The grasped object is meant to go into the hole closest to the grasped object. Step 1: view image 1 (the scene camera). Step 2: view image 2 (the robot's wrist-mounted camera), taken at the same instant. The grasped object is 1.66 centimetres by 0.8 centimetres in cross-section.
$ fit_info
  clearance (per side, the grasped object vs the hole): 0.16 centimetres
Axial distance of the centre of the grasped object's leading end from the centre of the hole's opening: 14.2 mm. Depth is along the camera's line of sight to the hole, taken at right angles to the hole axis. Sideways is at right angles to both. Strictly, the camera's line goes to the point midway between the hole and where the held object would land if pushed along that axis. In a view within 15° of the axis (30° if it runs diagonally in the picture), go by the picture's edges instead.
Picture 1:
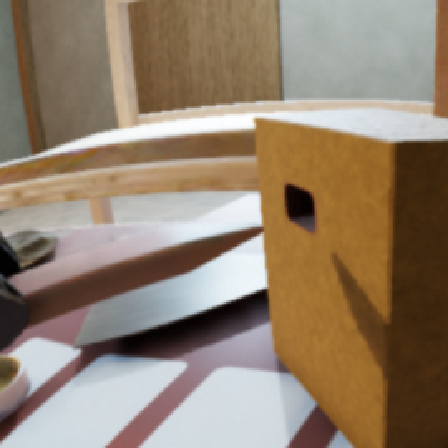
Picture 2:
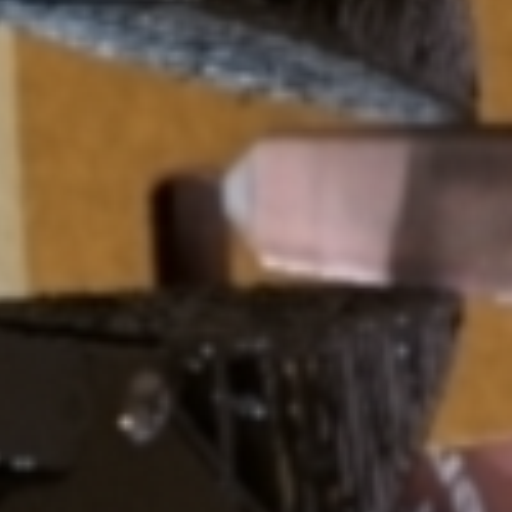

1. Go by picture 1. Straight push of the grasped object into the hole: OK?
Not yet. Tilt the grasped object's tail end 5 deg away from the camera, pivoting on its leading end. Twist it 5 deg counterclockwise, as seen from its tail end. Shift the grasped object 3.5 mm up in the image and 8.2 mm away from the camera. Then slide it straight in.
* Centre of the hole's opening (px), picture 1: [299, 207]
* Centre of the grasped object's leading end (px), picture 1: [261, 227]
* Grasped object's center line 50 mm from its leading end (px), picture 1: [65, 284]
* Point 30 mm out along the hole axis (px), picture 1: [192, 228]
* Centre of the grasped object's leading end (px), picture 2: [228, 192]
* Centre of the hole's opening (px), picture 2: [191, 247]
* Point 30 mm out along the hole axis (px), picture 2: [267, 279]
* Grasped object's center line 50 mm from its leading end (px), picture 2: [378, 202]
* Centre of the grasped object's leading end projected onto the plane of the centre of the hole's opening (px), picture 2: [193, 181]
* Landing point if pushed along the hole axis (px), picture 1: [313, 217]
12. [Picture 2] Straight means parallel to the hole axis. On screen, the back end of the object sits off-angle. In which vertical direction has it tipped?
Up
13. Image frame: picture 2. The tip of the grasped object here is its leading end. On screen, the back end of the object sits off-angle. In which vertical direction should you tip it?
Down
